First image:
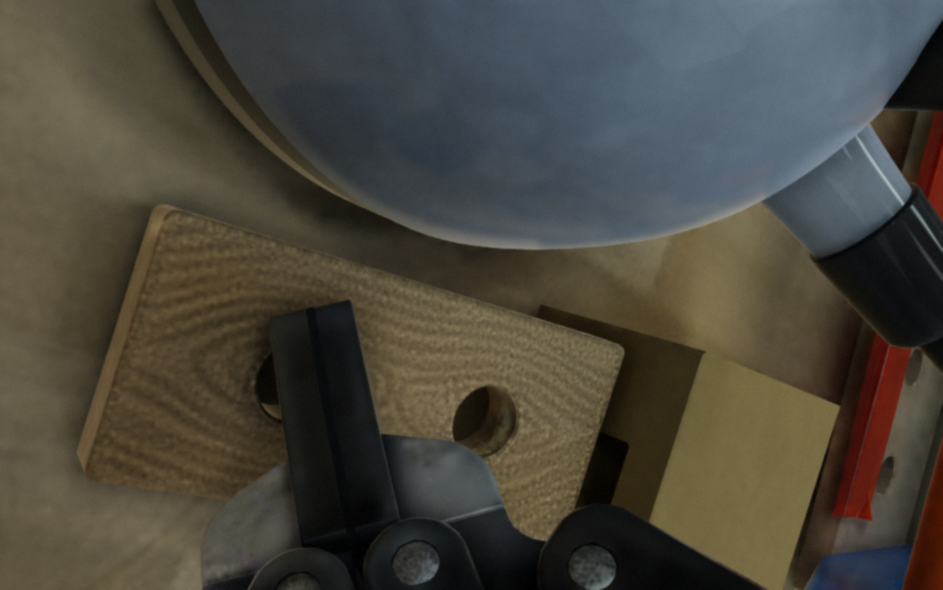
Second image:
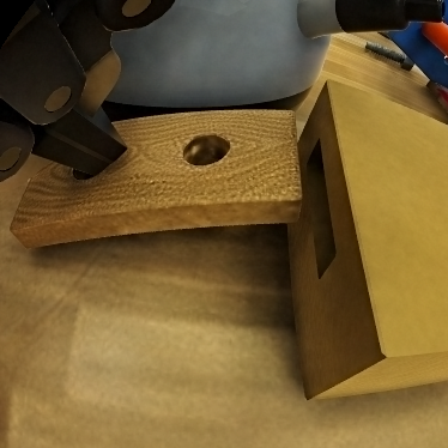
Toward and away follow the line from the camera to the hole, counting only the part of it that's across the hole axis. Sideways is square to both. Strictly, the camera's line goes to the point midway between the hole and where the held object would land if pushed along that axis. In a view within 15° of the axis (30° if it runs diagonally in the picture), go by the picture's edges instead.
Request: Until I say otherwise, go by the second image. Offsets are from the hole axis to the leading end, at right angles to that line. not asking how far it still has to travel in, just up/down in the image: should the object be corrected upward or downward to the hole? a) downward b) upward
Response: a
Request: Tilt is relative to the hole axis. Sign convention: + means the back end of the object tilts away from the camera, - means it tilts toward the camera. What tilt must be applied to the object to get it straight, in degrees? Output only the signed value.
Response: -6
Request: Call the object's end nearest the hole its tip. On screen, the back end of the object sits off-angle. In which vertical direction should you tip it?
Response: Up
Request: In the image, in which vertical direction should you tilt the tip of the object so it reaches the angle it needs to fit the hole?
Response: Down
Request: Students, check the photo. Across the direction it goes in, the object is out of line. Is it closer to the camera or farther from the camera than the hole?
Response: Farther
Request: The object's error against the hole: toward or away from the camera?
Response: Away
